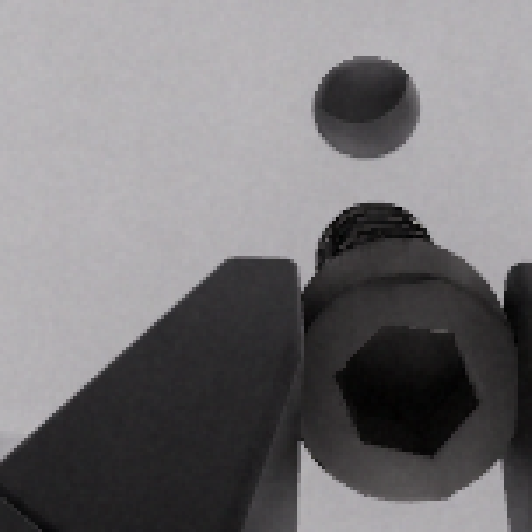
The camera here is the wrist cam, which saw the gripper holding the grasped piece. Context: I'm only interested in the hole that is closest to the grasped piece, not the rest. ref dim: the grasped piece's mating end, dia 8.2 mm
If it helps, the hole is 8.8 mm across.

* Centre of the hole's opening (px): (367, 107)
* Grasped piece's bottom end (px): (374, 259)
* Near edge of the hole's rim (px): (355, 58)
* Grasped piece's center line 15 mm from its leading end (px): (390, 320)
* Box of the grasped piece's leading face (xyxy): [314, 200, 434, 317]
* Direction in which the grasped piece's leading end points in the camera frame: [0.00, -0.08, 1.00]
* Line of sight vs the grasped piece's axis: 14.5 degrees
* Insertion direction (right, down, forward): [-0.02, -0.23, 0.97]
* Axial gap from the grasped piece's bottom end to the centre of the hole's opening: 30.7 mm
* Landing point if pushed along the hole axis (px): (343, 117)
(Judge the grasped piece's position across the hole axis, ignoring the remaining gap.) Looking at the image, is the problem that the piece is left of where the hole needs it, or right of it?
It's left of it.
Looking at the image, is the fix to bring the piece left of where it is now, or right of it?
The fix is to bring it right.
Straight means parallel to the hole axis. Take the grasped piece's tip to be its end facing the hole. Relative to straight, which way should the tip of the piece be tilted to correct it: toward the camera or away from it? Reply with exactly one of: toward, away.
toward
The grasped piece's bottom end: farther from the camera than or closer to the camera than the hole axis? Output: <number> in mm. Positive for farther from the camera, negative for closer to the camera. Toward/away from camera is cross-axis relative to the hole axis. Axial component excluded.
0.4
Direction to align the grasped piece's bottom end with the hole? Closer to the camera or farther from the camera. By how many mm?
0.4 mm closer
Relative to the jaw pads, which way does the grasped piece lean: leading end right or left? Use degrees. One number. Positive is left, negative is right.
0.1
